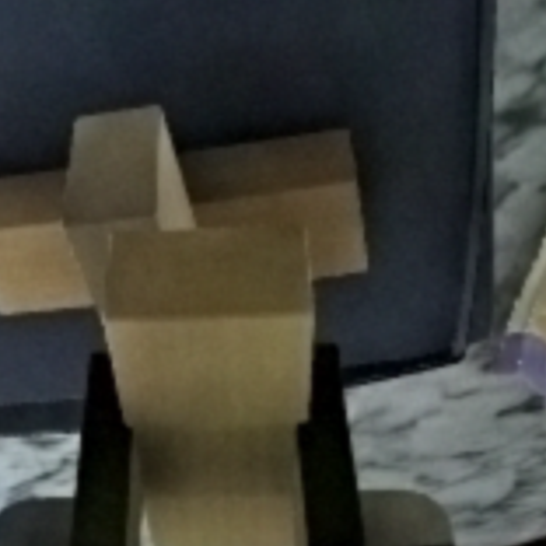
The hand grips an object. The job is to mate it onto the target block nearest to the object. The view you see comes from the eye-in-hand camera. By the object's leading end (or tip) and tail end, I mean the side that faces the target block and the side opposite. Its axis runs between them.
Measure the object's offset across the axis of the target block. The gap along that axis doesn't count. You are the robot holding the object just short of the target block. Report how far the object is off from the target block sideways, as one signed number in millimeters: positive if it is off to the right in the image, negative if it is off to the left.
+9.0 mm

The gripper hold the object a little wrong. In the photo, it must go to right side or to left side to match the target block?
Left side

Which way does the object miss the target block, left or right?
right

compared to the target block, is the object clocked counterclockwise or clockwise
clockwise

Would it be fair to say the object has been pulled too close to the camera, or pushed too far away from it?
pulled

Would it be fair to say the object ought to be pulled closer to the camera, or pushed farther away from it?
pushed

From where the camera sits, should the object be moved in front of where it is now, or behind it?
behind
